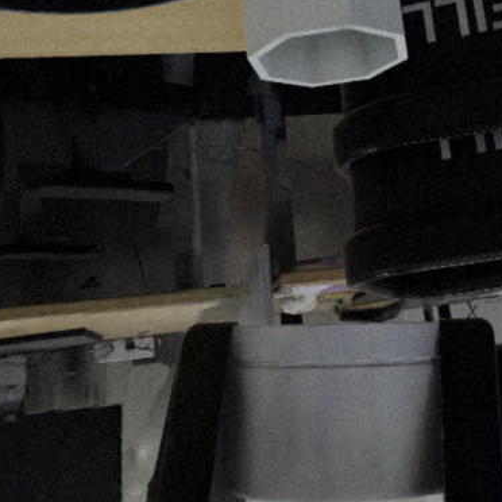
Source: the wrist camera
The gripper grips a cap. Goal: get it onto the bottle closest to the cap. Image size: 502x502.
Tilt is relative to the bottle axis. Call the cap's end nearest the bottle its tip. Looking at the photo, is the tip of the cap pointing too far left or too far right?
It's pointing too far right.
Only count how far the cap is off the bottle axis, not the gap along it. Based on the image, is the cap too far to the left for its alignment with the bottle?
Yes
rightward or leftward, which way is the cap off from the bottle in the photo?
leftward
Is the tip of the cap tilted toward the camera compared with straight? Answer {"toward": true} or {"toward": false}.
{"toward": true}
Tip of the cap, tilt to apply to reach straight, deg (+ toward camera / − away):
-4°
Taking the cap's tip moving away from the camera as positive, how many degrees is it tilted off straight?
-4°
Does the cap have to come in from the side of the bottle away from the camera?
Yes
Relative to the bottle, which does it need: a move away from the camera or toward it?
toward
